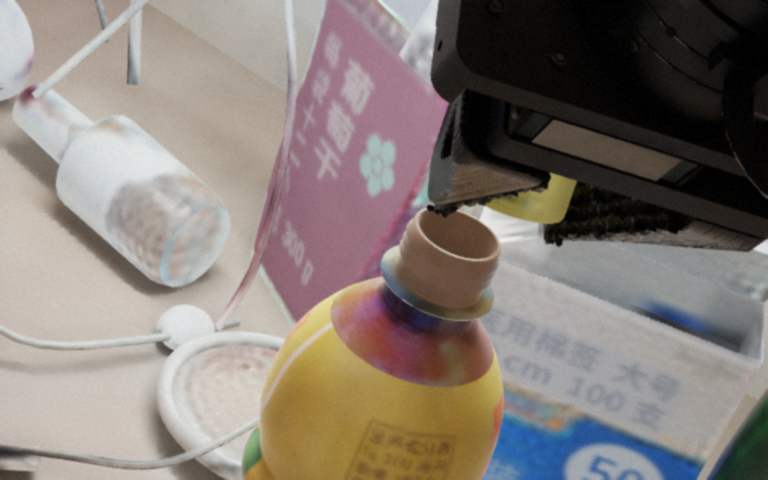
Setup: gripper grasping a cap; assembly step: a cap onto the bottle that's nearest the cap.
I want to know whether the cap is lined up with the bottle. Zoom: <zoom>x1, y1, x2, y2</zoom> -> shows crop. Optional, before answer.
<zoom>360, 130, 630, 400</zoom>
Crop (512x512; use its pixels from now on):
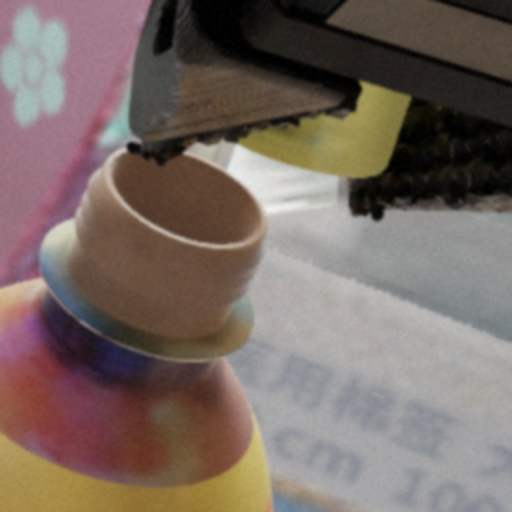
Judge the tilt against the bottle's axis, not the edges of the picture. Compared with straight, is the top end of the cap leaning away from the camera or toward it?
Away
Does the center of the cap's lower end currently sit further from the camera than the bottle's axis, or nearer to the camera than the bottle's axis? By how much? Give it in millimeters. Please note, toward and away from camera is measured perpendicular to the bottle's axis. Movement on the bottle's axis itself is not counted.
nearer, 15.3 mm
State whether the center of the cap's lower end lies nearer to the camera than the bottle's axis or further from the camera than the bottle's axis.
nearer
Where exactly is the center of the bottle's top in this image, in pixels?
(185, 197)
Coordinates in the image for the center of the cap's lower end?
(278, 128)
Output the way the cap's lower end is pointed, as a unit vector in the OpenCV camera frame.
[-0.32, 0.89, 0.32]
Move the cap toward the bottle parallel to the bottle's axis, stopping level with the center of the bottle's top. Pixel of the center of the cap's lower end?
(215, 270)
